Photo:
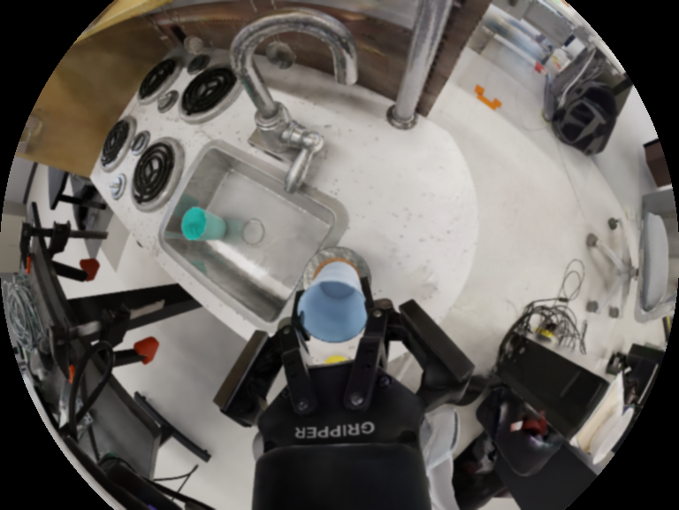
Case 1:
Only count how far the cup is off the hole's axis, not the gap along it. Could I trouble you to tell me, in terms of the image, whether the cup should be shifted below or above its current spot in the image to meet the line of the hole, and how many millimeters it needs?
Below, 2 mm
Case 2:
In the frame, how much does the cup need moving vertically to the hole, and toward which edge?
2 mm, toward the bottom edge
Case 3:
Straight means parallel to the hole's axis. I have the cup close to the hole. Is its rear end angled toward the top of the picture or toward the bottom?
Bottom
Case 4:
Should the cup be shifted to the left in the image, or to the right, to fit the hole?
It should be shifted to the left.
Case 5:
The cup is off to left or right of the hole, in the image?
Right
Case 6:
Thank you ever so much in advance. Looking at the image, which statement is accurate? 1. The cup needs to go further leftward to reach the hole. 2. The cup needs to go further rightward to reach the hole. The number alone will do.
1
